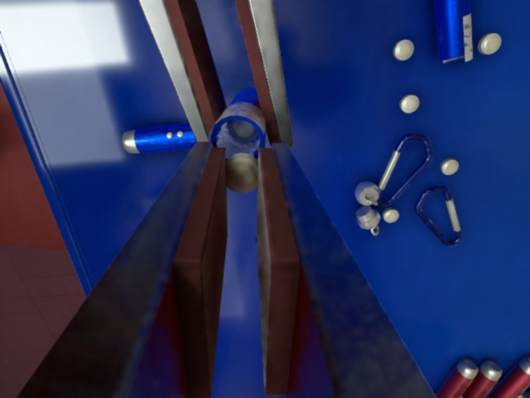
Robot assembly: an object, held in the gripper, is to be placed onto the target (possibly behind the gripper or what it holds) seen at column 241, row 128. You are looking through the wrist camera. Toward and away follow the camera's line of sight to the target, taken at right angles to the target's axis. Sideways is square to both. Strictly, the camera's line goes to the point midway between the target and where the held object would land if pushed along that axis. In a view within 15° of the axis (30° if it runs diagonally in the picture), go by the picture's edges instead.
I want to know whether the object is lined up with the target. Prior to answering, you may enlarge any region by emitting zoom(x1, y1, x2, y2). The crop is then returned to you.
zoom(200, 100, 330, 230)
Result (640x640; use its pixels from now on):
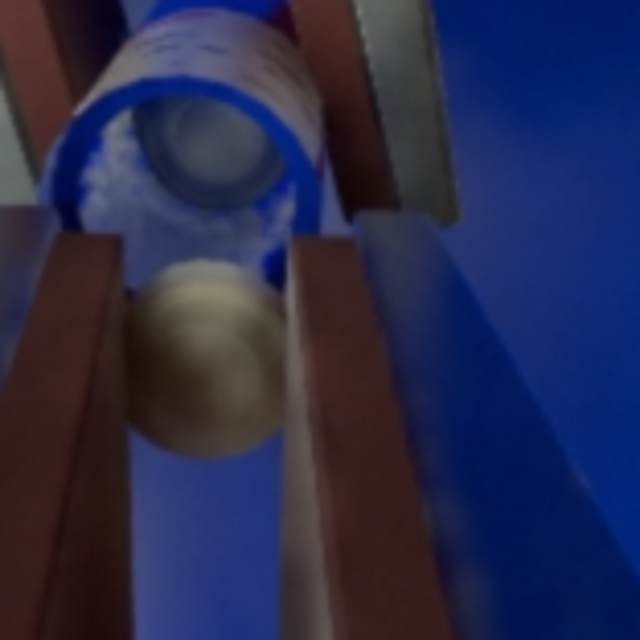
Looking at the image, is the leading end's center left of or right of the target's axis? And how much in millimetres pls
3.8 mm right
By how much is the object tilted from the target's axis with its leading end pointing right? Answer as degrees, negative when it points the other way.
-4
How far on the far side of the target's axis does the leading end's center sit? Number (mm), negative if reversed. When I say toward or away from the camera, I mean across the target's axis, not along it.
5.1
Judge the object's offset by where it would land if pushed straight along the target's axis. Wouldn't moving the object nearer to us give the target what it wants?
Yes
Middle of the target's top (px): [205, 137]
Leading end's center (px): [207, 349]
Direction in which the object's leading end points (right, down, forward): [-0.04, -0.44, 0.90]
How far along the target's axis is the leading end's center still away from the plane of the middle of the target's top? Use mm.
Unclear when looking along the axis: roughly 8 to 19 mm. A look from the side would help.
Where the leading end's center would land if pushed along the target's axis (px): [238, 243]
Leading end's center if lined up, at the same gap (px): [166, 222]
